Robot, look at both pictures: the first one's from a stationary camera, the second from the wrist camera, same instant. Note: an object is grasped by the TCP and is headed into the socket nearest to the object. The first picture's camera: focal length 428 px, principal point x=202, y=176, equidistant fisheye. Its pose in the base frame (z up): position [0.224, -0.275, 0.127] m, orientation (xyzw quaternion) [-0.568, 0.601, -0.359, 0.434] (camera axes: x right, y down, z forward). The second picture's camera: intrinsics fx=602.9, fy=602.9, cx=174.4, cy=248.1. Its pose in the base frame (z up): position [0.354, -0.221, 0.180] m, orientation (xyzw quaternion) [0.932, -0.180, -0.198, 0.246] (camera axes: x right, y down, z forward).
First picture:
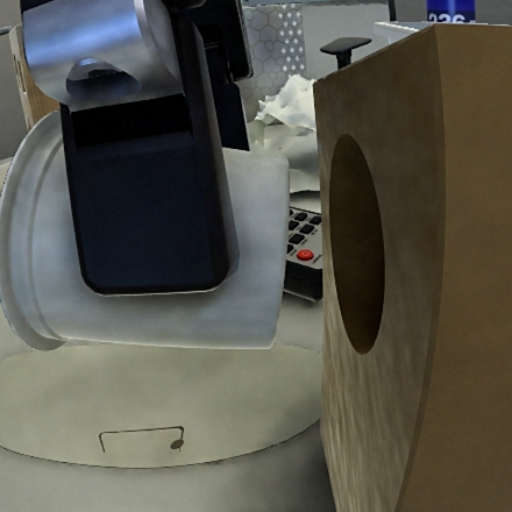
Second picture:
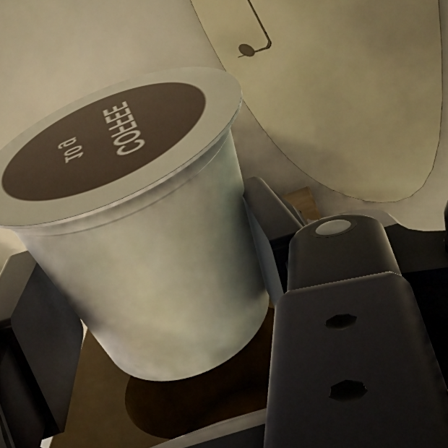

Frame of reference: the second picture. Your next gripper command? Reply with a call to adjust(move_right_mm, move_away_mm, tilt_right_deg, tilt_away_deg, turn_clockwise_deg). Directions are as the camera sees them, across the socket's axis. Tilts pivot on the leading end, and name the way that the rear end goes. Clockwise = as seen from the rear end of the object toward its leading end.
adjust(0.0, -0.4, -1, 9, 0)
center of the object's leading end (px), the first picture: x=280, y=253
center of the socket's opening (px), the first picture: x=350, y=244
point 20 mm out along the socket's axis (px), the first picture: x=248, y=253
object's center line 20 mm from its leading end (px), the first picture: x=177, y=244
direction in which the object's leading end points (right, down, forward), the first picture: [0.99, 0.07, -0.14]
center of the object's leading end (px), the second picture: x=186, y=315
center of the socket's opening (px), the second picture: x=211, y=364
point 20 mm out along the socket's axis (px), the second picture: x=175, y=294
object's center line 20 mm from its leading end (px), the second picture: x=152, y=244
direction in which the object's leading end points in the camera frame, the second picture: [0.35, 0.77, 0.54]
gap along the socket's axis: 13.9 mm
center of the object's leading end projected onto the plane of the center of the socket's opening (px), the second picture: x=210, y=363
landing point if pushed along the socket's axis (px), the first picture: x=351, y=246
